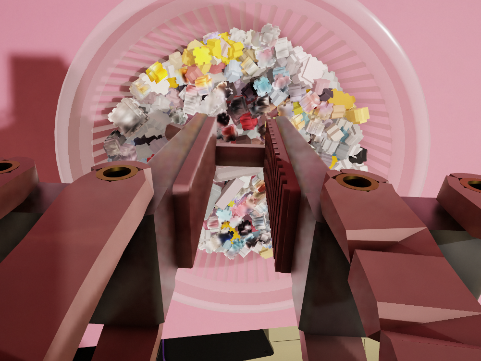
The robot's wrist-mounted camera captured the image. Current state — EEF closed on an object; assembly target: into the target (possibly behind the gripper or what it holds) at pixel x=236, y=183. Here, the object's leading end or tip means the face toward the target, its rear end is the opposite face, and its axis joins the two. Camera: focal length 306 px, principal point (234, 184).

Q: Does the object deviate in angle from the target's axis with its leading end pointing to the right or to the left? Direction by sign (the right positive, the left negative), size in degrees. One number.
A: -1
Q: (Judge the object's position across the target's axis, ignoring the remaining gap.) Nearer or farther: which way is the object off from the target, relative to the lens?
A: Nearer
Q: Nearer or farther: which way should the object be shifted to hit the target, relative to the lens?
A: Farther
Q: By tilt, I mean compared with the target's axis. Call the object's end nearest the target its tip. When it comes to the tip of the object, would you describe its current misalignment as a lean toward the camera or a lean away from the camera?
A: Away
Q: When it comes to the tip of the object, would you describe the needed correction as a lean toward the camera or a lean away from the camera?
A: Toward
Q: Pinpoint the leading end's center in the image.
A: (240, 153)
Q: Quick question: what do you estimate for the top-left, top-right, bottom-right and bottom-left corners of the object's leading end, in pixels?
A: (212, 142), (267, 144), (266, 164), (212, 162)
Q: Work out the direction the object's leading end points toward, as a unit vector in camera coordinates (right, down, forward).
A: [0.03, -0.31, 0.95]
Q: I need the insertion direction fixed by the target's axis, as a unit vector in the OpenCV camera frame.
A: [0.05, -0.44, 0.90]
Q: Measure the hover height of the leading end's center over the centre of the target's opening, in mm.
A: 13.2
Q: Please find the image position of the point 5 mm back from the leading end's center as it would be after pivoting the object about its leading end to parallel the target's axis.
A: (239, 158)
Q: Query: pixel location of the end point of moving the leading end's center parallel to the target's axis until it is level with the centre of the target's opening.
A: (241, 142)
